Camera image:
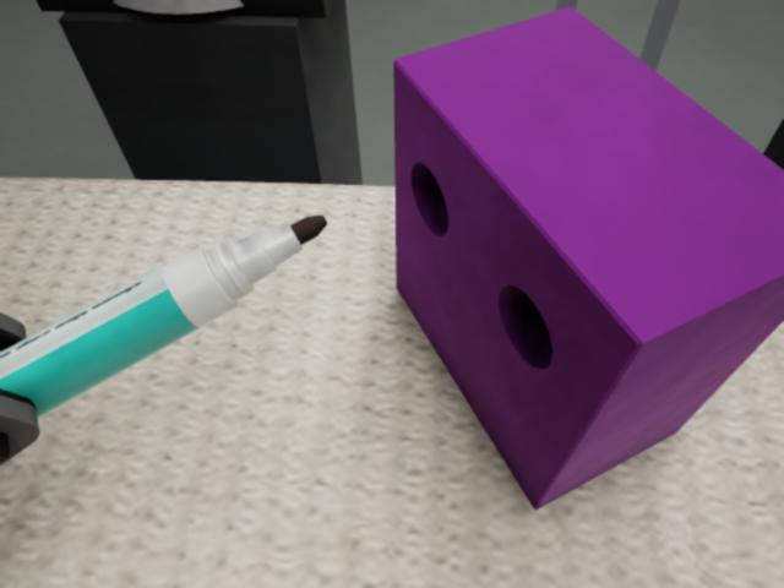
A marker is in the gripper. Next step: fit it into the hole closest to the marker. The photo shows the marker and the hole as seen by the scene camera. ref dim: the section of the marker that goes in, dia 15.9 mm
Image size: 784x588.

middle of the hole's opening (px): x=428, y=200
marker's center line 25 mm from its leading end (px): x=227, y=272

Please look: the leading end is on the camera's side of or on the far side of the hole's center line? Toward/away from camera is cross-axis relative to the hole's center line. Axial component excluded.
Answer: camera's side

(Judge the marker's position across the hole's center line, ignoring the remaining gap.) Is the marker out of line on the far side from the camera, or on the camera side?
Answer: On the camera side, 2.8 mm.
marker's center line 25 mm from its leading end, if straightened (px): x=218, y=257
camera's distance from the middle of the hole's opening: 14.6 cm
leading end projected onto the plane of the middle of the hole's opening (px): x=427, y=182

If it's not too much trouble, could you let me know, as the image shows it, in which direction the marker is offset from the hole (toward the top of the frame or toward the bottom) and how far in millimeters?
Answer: Toward the top of the frame, 4.1 mm

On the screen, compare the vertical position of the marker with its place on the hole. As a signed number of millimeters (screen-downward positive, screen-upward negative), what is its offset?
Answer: -4.1 mm

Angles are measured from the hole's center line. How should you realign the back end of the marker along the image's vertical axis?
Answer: Tilt it up

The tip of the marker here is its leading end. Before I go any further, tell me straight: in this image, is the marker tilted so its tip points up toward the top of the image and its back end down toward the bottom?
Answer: Yes
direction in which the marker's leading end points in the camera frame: [0.87, -0.49, 0.09]

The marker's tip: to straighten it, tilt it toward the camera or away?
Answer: Away, by 8.3°.

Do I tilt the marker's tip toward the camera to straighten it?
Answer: No.
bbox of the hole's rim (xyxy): [411, 162, 448, 236]
